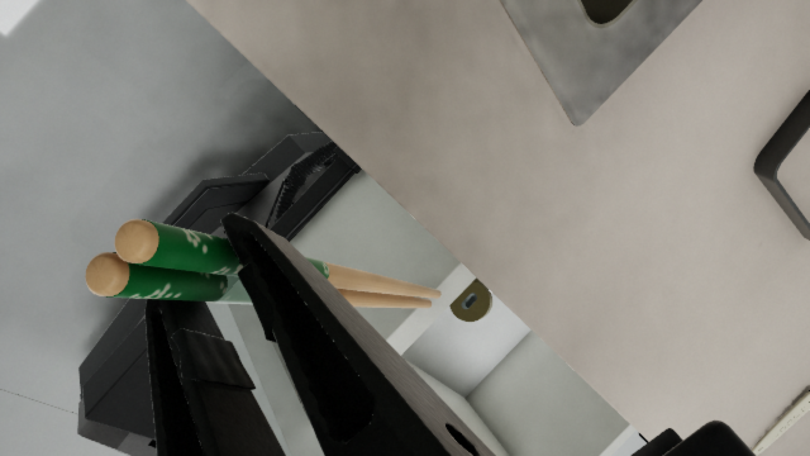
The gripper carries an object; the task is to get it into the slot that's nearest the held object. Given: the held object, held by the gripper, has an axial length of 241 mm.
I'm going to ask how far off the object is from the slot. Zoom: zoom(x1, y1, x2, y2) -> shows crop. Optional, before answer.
zoom(390, 230, 520, 360)
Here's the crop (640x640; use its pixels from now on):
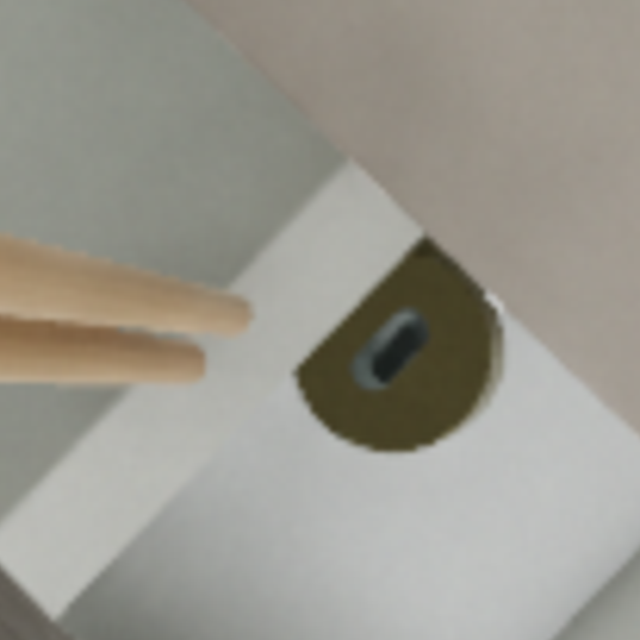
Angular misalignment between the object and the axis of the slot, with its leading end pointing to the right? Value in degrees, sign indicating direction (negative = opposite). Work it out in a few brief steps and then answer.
Leading end at [210, 339]
50 mm back along its center line: [102, 325]
If it were straight, that would be at [131, 339]
The difference has a component of 28.4 px to the left
At about 10.47 px/mm, that's 28.4 / 10.47 = 2.7 mm
Its back end leans asin(2.7 / 50) = 3° that way, so its leading end points to the right
Answer: 3
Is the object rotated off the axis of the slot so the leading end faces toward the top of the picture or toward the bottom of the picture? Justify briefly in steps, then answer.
Leading end at [210, 339]
50 mm back along its center line: [102, 325]
If it were straight, that would be at [131, 339]
The difference has a component of 14.2 px toward the top of the picture
At about 10.82 px/mm, that's 14.2 / 10.82 = 1.3 mm
Its back end leans asin(1.3 / 50) = 1° that way, so its leading end points toward the bottom of the picture
Answer: down
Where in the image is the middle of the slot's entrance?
[390, 350]
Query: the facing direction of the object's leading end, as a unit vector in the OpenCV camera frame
[0.25, 0.14, 0.96]
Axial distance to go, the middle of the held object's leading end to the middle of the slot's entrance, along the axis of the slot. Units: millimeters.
Unclear from nearly end-on: roughly 94 to 140 mm. A side view would settle it.
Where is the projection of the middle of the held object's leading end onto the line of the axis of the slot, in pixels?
[285, 353]
